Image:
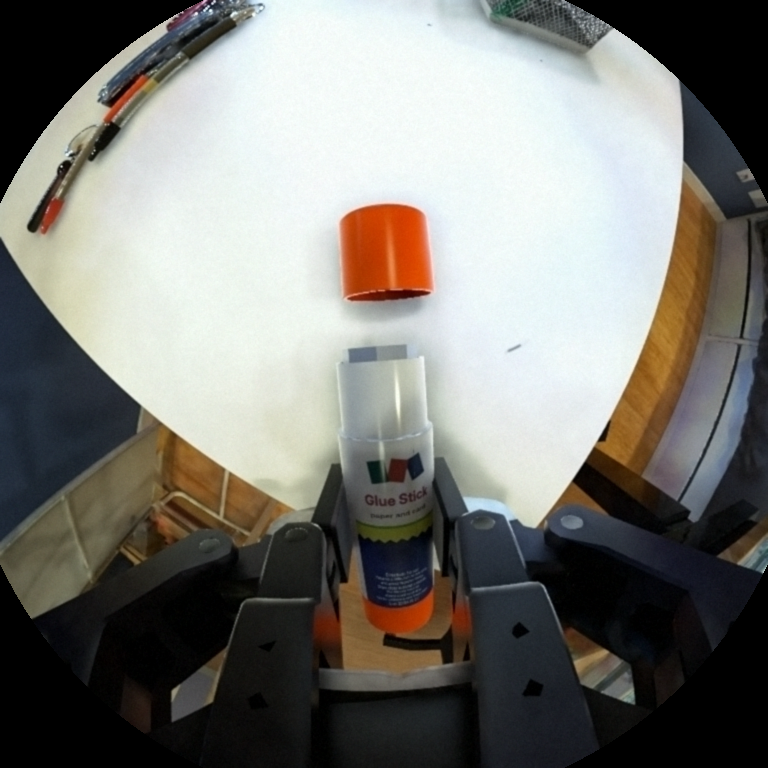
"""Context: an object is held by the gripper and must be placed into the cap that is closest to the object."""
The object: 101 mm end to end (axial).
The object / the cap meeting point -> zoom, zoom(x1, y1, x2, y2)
zoom(190, 250, 630, 690)
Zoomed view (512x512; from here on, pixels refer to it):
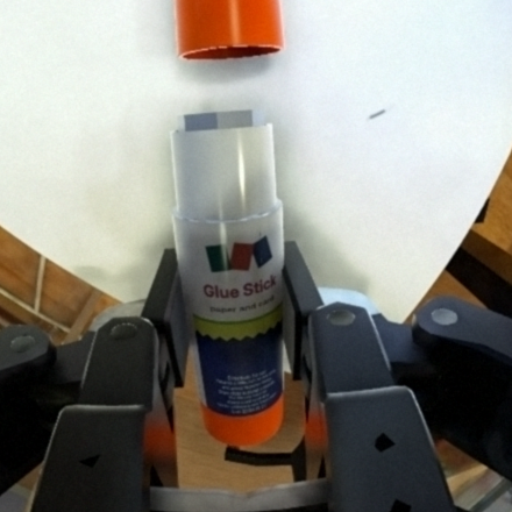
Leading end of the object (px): (219, 112)
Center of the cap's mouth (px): (231, 53)
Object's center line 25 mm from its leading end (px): (227, 213)
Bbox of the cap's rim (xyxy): [182, 45, 281, 59]
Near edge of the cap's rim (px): (232, 46)
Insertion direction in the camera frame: [-0.07, -0.98, -0.18]
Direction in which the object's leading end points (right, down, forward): [-0.07, -0.99, -0.11]
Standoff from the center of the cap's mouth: 14.9 mm
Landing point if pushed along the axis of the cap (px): (215, 51)
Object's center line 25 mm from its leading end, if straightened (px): (227, 211)

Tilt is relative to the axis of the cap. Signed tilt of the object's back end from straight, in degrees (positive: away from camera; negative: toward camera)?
-4°

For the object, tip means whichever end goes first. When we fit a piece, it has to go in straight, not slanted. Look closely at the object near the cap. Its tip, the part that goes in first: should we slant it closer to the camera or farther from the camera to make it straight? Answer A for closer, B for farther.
A

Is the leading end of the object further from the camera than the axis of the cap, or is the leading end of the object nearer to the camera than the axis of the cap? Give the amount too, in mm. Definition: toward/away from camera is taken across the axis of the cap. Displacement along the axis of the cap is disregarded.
Unclear from this view: somewhere between 13.0 mm nearer and 2.0 mm nearer. I'd look again from closer, or from another side.

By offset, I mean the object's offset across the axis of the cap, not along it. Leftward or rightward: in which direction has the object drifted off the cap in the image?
Leftward

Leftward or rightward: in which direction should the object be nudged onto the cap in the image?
Rightward
